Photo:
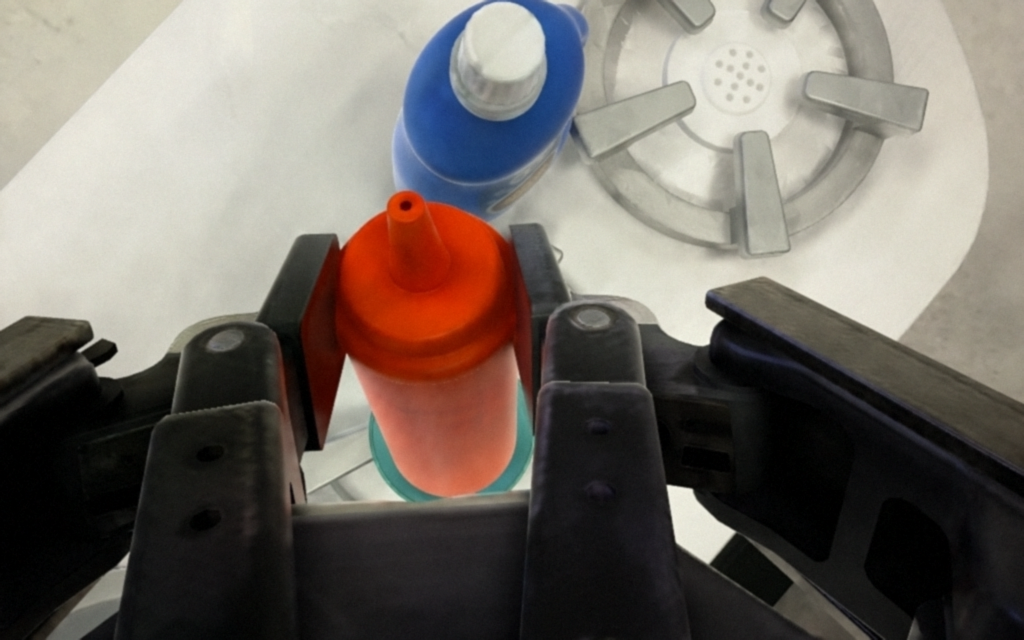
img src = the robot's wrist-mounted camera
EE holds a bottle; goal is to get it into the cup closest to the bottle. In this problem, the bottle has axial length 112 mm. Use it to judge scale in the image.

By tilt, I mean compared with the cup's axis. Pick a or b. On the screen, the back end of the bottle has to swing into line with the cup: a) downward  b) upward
a
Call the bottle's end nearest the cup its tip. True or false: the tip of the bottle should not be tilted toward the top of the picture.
False
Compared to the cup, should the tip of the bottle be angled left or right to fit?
Left.
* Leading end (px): (453, 435)
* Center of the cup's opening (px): (453, 430)
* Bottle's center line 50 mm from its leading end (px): (439, 365)
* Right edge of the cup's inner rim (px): (532, 429)
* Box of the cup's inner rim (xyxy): [373, 351, 532, 509]
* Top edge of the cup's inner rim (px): (453, 351)
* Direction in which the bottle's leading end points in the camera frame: [-0.01, 0.44, 0.90]
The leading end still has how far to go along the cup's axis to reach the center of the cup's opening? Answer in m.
Unclear from nearly end-on: about 0.0050 to 0.0290 m. A look from the side would help.
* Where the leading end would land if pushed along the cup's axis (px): (452, 429)
